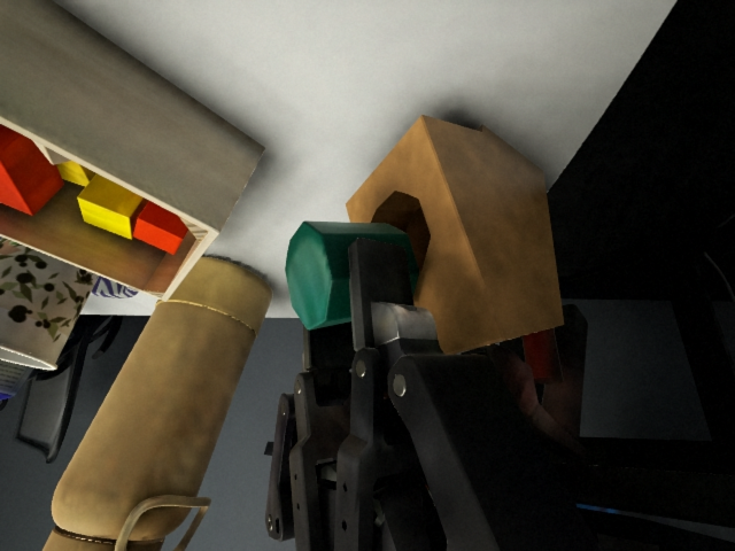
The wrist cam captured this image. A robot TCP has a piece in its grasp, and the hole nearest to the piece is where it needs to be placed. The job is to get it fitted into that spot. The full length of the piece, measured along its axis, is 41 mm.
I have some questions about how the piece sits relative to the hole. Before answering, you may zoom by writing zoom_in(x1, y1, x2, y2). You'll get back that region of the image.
zoom_in(200, 130, 480, 410)
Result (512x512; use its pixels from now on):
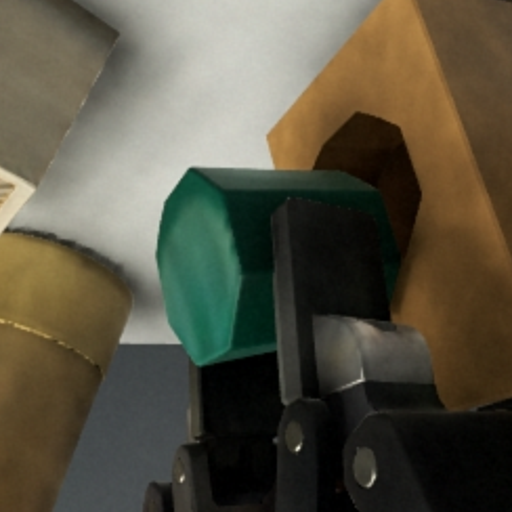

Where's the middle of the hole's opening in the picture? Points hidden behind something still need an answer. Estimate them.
x=357, y=199

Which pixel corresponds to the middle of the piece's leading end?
x=344, y=256

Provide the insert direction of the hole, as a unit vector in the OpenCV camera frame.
[0.83, -0.05, 0.56]

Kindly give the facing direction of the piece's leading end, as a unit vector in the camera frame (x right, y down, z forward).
[0.82, -0.06, 0.57]

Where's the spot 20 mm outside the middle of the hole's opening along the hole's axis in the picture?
x=288, y=198

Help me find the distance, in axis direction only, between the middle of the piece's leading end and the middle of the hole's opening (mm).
3.3 mm

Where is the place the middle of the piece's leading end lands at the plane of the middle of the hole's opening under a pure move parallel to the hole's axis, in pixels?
x=355, y=256

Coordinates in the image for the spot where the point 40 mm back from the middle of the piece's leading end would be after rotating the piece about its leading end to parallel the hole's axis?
x=192, y=264

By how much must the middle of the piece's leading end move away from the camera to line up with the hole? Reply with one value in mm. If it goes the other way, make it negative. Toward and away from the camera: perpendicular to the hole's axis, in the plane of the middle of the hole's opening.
-1.1

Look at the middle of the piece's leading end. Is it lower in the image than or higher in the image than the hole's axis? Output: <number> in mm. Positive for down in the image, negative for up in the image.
13.9
